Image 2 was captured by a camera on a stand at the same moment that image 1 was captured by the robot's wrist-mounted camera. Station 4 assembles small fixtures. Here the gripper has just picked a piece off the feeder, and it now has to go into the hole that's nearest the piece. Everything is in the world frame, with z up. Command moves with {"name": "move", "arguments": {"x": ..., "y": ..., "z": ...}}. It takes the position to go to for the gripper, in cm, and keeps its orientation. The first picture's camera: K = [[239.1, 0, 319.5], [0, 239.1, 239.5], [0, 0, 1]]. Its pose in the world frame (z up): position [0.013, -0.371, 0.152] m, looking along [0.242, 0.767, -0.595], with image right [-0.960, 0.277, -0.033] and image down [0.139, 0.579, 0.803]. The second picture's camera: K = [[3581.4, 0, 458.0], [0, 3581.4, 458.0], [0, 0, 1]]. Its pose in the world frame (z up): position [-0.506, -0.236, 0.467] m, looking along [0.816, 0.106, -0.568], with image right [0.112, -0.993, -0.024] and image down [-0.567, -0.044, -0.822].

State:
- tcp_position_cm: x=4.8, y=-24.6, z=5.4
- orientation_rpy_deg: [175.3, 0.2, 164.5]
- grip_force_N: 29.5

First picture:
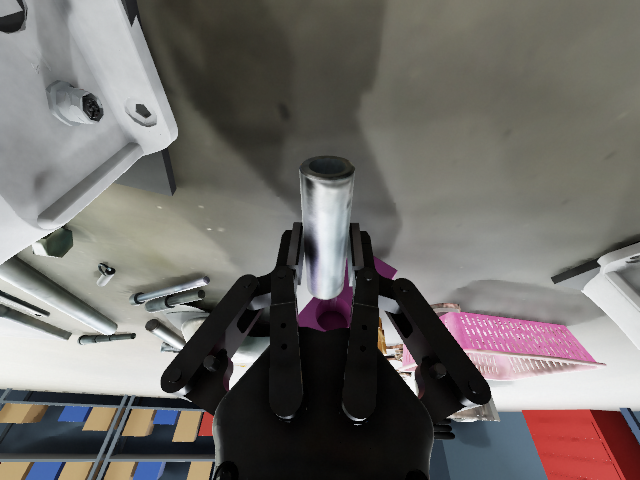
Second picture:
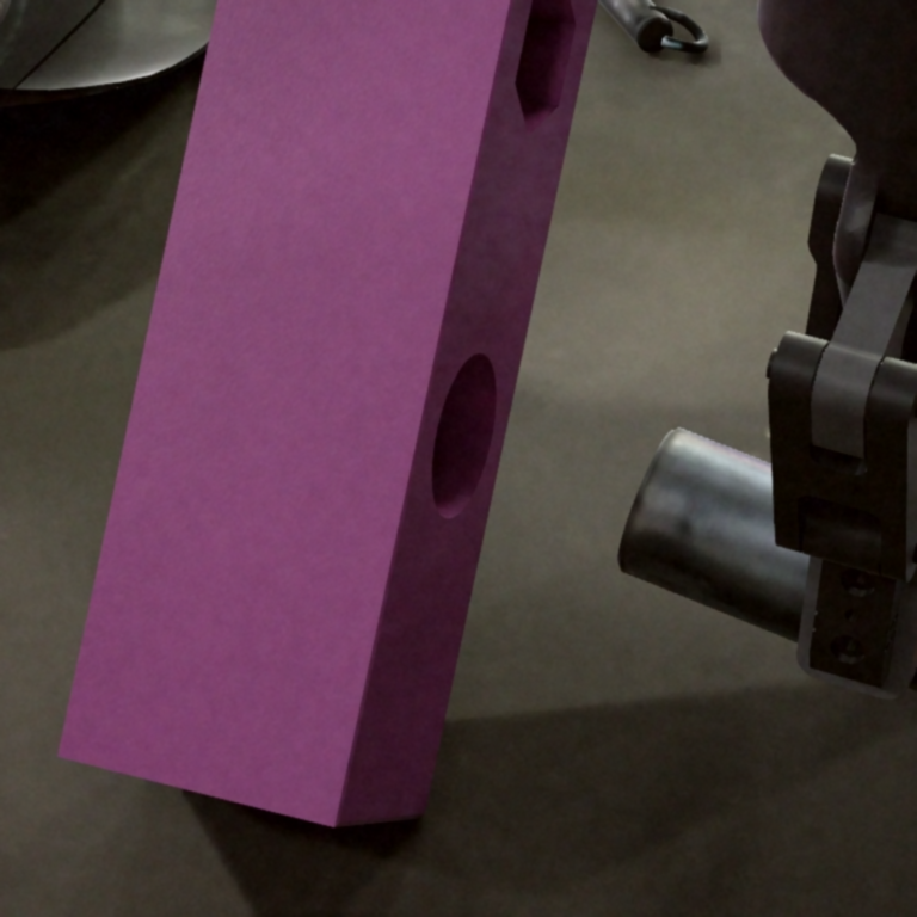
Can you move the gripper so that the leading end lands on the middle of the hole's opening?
{"name": "move", "arguments": {"x": 4.9, "y": -21.1, "z": 6.6}}
